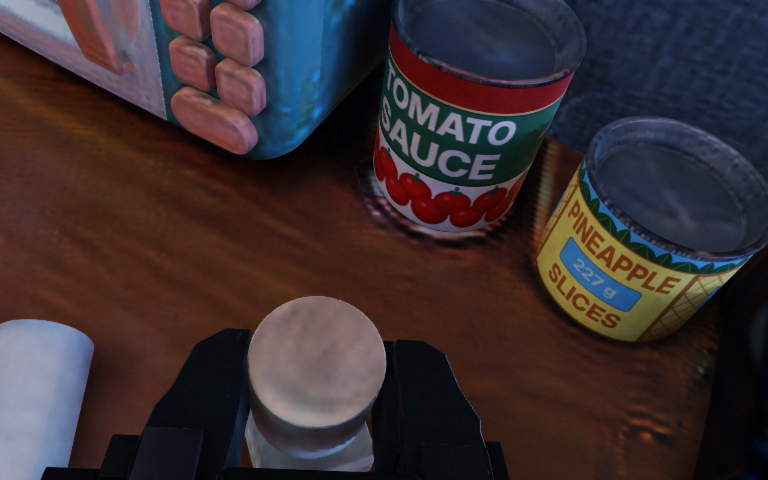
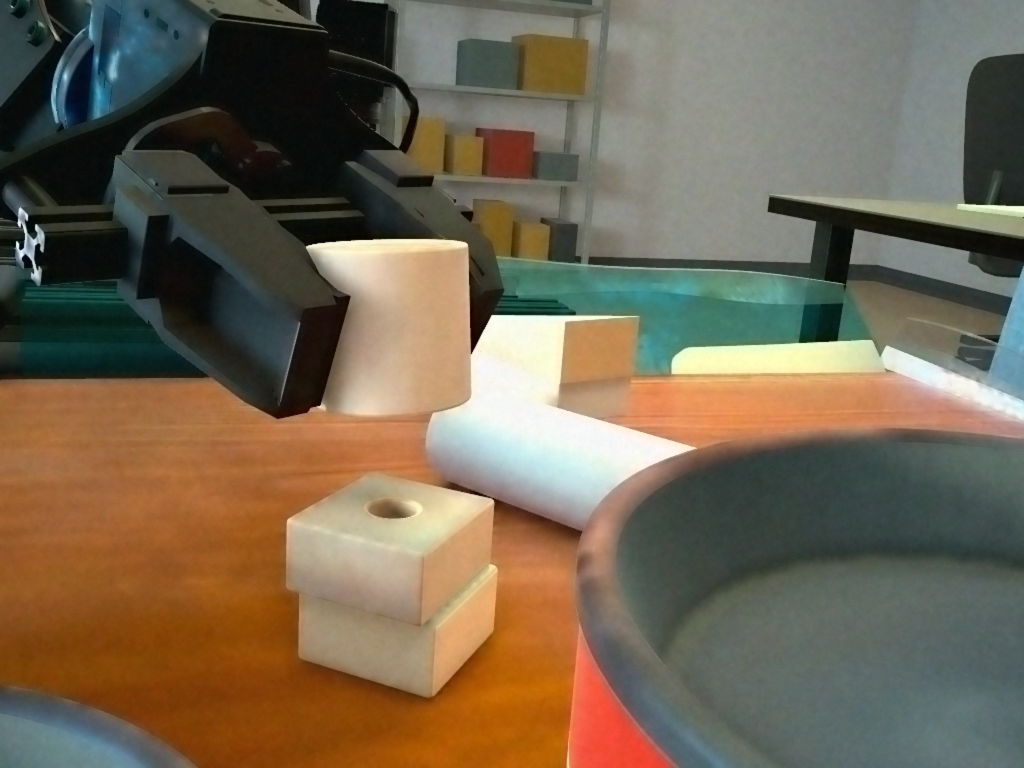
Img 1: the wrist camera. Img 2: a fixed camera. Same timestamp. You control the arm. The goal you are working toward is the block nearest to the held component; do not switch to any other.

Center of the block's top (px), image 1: x=308, y=421
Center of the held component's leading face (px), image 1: x=310, y=398
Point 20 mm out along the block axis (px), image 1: x=311, y=393
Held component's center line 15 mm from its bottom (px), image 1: x=314, y=379
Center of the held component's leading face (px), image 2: x=393, y=399
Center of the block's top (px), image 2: x=395, y=508
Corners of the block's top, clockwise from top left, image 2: x=283, y=519, x=370, y=470, x=497, y=498, x=425, y=554
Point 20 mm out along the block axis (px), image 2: x=399, y=410
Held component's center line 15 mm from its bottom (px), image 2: x=390, y=321
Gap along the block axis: 21.6 mm
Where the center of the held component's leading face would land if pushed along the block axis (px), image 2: x=389, y=504
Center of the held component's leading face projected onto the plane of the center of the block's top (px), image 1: x=307, y=428
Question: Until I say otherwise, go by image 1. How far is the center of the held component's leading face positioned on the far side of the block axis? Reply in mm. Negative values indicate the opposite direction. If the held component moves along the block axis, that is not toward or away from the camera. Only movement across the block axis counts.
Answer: -2.0
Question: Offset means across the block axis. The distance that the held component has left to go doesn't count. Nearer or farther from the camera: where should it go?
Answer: farther
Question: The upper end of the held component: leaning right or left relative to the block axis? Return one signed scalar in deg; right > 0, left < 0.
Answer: 1
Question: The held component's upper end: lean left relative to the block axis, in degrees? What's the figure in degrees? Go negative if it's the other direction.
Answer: -1
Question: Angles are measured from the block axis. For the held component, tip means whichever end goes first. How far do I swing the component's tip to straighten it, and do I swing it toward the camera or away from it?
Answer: 5°, toward the camera
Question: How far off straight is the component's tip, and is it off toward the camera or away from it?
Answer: 5°, away from the camera
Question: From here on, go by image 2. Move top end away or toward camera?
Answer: toward
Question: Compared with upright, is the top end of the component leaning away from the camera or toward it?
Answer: away
